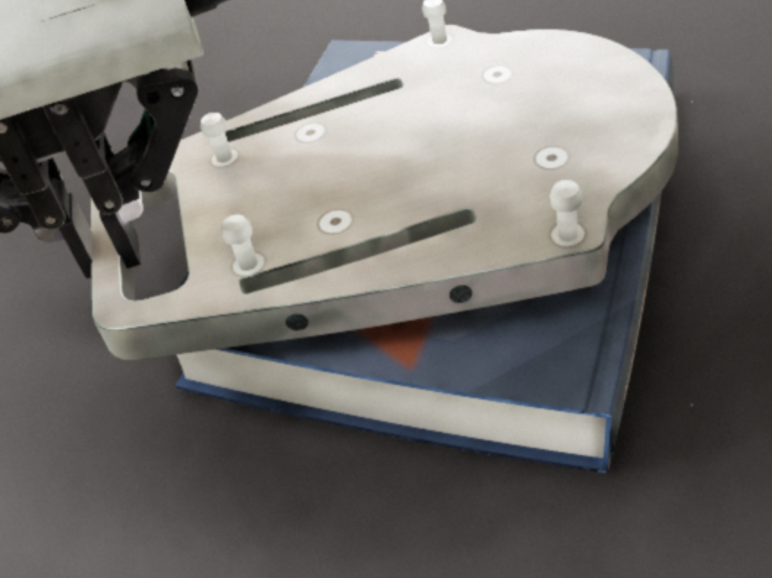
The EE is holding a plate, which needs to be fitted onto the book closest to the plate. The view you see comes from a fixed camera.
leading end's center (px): (391, 192)
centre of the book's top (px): (419, 179)
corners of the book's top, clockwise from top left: (330, 39), (631, 46), (554, 406), (147, 332)
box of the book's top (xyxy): [147, 39, 631, 406]
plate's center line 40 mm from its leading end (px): (377, 124)
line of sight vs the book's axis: 49°
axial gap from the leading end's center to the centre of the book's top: 10 mm
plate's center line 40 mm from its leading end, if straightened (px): (377, 125)
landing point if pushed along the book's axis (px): (394, 207)
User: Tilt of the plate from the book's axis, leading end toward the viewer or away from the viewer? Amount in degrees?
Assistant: toward, 1°
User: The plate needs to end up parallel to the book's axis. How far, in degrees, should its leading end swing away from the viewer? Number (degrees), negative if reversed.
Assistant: +1
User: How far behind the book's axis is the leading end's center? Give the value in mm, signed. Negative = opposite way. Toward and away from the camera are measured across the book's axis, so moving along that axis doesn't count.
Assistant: -17
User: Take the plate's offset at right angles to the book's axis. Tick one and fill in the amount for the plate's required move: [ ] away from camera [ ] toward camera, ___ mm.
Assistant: Away from camera, 17 mm
